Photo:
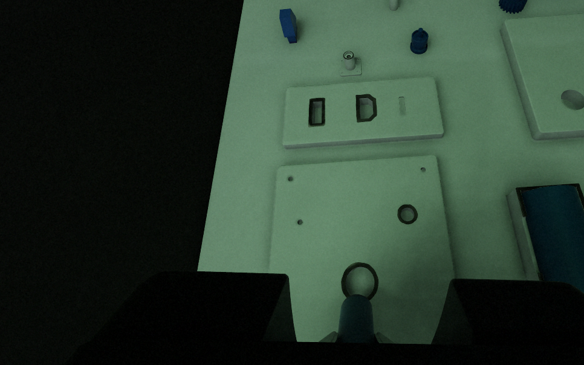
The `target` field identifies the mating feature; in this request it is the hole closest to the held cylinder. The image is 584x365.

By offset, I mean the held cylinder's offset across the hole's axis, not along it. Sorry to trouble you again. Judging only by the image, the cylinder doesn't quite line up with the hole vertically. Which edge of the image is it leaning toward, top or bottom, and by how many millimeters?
Bottom, 12.9 mm

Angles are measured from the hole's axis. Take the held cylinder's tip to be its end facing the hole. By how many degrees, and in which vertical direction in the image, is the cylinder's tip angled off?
23° up

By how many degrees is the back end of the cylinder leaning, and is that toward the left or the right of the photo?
5°, toward the right.

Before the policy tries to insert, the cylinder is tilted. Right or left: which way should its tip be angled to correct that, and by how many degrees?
Right, 5 degrees
